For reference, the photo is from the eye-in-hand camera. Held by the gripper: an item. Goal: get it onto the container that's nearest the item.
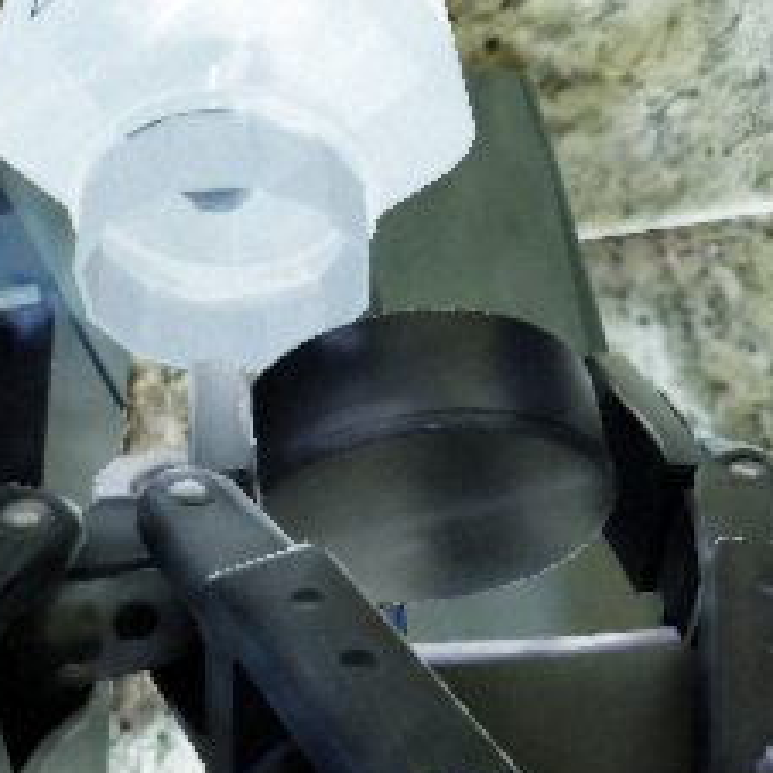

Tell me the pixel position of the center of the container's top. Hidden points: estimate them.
(223, 287)

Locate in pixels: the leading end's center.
(417, 419)

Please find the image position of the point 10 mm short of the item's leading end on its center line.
(424, 476)

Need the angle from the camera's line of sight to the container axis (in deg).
50 deg

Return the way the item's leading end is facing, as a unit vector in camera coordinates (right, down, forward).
[-0.01, -0.79, 0.61]

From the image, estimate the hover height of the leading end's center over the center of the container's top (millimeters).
25.5 mm

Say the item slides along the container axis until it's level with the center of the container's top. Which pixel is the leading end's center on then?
(401, 291)

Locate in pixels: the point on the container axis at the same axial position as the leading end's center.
(223, 417)

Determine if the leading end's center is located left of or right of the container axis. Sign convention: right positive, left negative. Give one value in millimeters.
29.4

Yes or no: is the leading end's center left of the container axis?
No

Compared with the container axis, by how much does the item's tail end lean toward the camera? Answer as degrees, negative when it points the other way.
0

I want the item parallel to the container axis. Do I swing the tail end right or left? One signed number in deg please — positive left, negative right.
0

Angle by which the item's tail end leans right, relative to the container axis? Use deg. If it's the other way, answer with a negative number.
0

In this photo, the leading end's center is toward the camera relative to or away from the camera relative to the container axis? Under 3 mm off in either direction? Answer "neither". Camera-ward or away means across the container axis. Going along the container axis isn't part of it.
Away

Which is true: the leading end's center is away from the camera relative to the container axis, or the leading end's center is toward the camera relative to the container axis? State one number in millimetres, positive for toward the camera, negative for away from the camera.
-3.8
